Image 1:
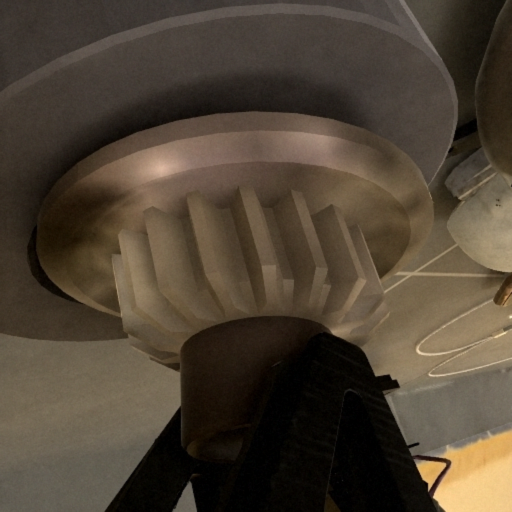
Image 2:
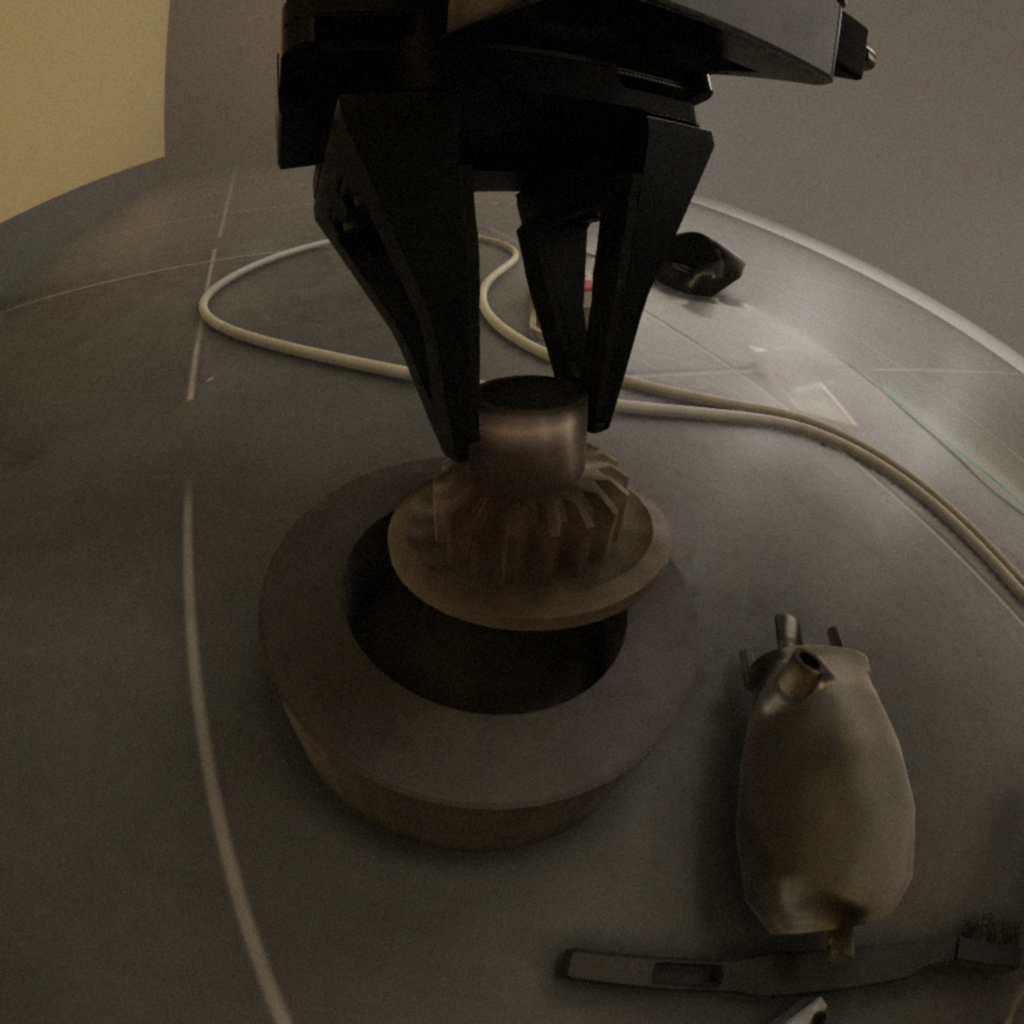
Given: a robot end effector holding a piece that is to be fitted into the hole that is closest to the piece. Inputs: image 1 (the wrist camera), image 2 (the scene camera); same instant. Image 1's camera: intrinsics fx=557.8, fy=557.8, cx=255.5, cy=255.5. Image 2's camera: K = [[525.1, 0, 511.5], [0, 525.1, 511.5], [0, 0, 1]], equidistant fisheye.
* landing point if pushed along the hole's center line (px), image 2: x=522, y=561
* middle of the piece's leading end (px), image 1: x=237, y=232
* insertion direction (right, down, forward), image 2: [-0.13, 0.75, 0.65]
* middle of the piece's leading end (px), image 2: x=527, y=538
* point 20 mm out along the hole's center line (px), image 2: x=493, y=536
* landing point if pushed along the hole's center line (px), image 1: x=224, y=196

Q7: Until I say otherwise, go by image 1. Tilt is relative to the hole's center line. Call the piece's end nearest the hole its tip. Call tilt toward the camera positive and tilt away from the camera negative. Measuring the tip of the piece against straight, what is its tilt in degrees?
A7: -5°

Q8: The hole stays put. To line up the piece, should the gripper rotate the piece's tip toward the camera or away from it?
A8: Rotate the tip 5° toward the camera.
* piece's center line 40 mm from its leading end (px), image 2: x=524, y=409

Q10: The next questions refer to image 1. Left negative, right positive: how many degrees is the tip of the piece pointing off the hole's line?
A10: 12°

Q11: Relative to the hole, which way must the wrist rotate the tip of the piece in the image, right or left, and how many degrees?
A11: Left, 12 degrees

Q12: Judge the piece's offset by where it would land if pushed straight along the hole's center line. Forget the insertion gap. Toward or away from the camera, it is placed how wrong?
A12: Too much toward the camera

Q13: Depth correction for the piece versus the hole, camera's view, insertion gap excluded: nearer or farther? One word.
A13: farther
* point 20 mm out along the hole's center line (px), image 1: x=233, y=304
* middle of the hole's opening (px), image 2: x=485, y=586

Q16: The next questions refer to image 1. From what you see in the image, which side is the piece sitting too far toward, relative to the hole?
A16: The right

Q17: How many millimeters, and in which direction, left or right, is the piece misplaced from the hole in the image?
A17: 6.4 mm, right
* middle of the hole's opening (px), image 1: x=208, y=232
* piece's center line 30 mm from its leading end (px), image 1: x=252, y=364

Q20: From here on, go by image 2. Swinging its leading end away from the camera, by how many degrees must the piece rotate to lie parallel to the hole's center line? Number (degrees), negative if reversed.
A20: 7

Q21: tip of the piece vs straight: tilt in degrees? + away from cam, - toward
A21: -7°
